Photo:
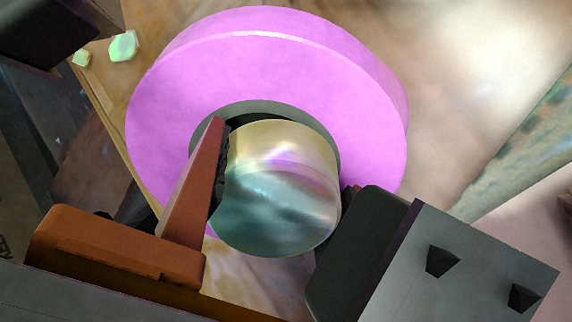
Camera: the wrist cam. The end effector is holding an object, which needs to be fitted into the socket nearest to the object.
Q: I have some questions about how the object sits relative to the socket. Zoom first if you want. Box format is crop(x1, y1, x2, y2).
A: crop(90, 0, 390, 300)
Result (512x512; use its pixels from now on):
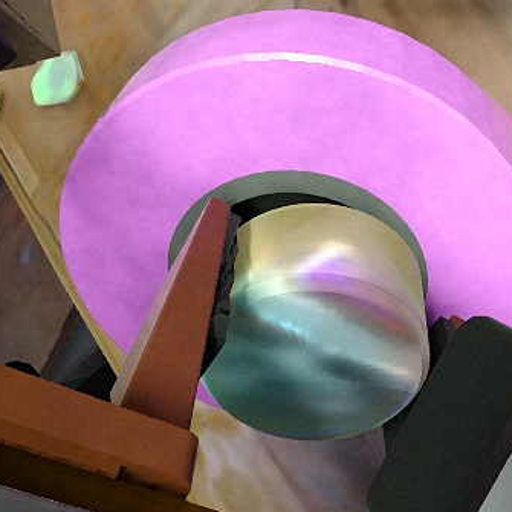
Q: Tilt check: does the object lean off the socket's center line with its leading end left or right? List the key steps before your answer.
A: Leading end at [314, 294]
20 mm back along its center line: [311, 363]
If it were straight, that would be at [304, 363]
The difference has a component of 7.1 px right
At about 5.08 px/mm, that's 7.1 / 5.08 = 1.4 mm
Its tail end leans asin(1.4 / 20) = 4° that way, so its leading end points left
Answer: left
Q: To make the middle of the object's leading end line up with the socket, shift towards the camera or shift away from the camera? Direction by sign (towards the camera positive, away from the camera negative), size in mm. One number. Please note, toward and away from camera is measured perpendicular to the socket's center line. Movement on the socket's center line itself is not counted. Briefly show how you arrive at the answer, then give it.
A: Leading end at [314, 294], socket at [296, 286]
Gap along the axis ≈ 3.5 mm
Pushed straight in, it lands at [316, 284]
Its miss has a component of 5.2 px towards the camera
Scale that way ≈ 3.28 px/mm
Offset = 5.2 / 3.28 = 1.6 mm
Answer: -1.6
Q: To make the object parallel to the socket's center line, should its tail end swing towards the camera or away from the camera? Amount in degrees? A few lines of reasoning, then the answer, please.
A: If it were straight, the object would be seen about 43° from end-on
It's seen about 42° from end-on
Its tail end leans 43 - 42 = 1° towards the camera, so its leading end points away from the camera
Answer: away, 1°
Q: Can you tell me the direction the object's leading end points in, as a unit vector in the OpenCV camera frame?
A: [0.01, -0.65, 0.76]
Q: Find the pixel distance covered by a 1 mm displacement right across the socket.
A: 4.4
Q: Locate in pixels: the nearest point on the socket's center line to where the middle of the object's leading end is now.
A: [294, 296]
